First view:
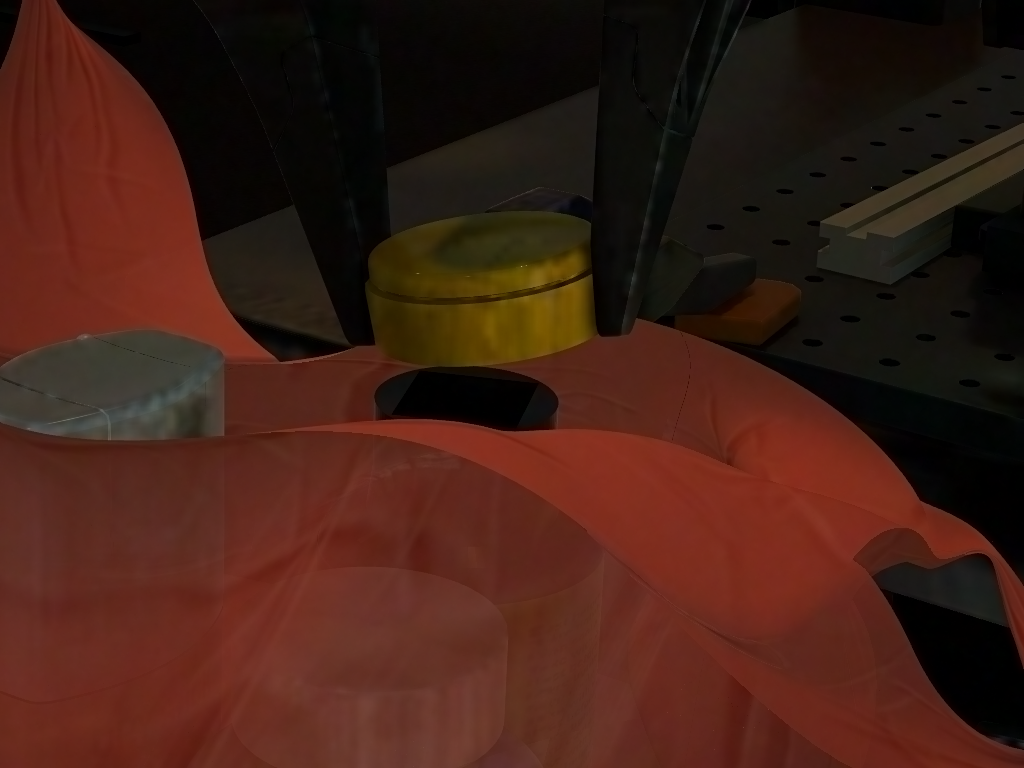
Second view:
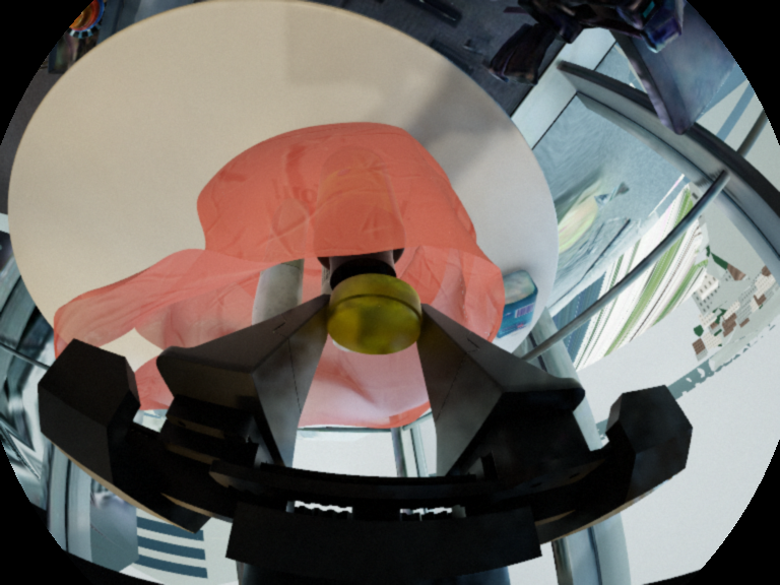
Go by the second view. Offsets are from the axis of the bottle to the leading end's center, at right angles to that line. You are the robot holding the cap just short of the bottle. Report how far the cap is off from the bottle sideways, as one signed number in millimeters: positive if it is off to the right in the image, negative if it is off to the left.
+4 mm
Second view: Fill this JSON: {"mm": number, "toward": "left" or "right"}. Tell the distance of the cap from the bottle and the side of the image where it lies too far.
{"mm": 4, "toward": "right"}
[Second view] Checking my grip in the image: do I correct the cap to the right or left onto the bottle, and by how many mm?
Left, 4 mm
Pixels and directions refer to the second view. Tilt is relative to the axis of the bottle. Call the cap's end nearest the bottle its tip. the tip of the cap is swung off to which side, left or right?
right
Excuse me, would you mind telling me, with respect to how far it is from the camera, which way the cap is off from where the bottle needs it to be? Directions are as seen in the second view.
Too far from the camera
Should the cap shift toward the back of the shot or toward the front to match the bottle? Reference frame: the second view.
Toward the front
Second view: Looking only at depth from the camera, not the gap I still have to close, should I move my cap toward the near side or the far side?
Toward the near side.
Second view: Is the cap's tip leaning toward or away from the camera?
It's leaning away from the camera.
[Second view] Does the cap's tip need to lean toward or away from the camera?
It needs to lean toward the camera.
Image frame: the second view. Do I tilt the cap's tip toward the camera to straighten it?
Yes.
